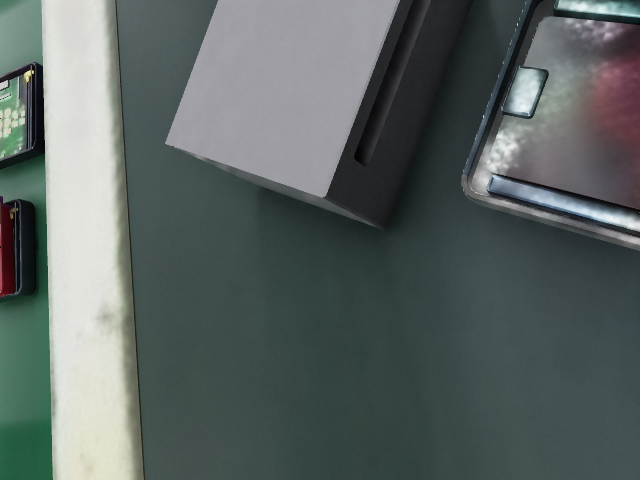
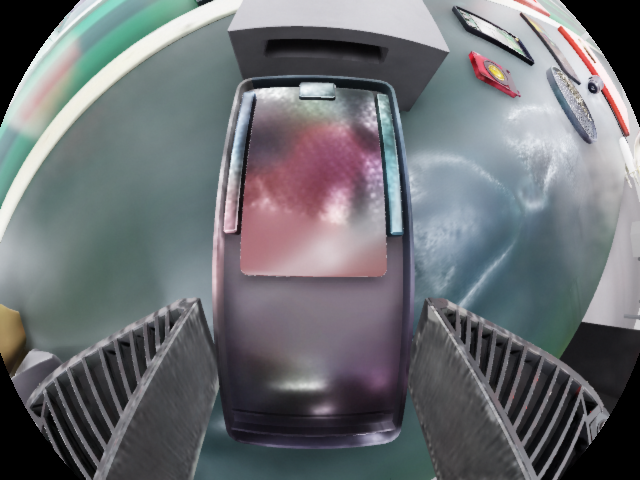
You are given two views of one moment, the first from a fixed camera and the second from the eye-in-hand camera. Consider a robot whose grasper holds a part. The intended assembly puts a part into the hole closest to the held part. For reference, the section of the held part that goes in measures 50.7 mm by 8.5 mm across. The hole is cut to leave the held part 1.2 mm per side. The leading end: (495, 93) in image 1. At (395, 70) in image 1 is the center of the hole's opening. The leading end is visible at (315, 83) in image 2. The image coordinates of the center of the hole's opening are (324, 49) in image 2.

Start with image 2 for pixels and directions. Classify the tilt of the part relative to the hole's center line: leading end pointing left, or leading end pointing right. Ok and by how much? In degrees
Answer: 0 degrees
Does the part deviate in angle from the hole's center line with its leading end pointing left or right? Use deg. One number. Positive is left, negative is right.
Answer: 0
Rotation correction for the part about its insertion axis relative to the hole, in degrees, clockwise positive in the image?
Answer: +2
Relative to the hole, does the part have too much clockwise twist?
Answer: No.
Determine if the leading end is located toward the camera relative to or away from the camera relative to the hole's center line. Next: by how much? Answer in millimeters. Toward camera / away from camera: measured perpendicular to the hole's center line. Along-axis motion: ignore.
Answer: toward, 7 mm
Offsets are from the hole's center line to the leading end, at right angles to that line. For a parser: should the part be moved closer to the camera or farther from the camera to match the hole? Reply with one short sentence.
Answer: It should be moved farther from the camera.
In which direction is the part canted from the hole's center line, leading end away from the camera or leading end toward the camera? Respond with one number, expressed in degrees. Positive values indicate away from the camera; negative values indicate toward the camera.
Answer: 1
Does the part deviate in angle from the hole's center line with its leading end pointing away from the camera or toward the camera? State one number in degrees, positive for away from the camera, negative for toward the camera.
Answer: 1
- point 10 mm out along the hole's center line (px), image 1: (430, 77)
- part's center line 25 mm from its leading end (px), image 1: (615, 115)
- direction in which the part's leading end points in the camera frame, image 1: [-0.83, -0.32, 0.46]
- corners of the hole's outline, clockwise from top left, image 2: (260, 40), (389, 48), (382, 64), (263, 58)
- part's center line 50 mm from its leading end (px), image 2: (312, 232)
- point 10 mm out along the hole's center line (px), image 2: (324, 63)
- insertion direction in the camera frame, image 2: [0.02, -1.00, 0.09]
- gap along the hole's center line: 29 mm
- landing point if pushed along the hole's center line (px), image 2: (317, 36)
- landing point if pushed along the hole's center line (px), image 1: (383, 70)
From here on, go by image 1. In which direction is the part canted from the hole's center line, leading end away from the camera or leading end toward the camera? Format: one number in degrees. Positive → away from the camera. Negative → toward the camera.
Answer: 1
